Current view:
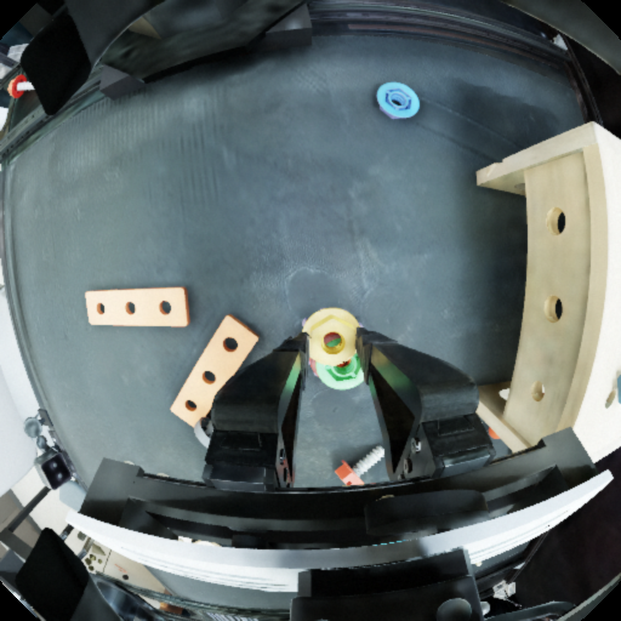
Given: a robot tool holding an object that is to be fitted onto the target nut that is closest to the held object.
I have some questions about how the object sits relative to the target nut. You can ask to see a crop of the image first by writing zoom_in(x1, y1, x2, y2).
zoom_in(240, 250, 420, 430)
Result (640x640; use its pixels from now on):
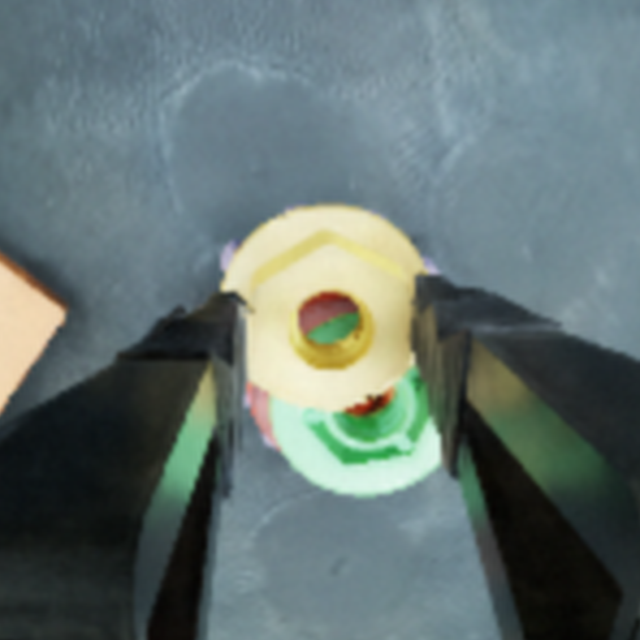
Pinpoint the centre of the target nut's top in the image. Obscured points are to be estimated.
[370, 408]
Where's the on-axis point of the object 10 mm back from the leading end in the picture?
[330, 325]
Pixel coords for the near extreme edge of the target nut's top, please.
[344, 316]
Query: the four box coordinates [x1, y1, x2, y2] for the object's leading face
[219, 203, 431, 405]
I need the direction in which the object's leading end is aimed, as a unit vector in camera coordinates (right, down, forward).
[0.01, -0.19, 0.98]
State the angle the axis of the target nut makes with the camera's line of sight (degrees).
23°
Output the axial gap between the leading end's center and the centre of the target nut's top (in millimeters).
4 mm
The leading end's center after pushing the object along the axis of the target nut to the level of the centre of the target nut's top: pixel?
[324, 300]
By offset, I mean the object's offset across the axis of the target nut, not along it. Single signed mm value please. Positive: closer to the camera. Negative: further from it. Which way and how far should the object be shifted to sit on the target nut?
-21
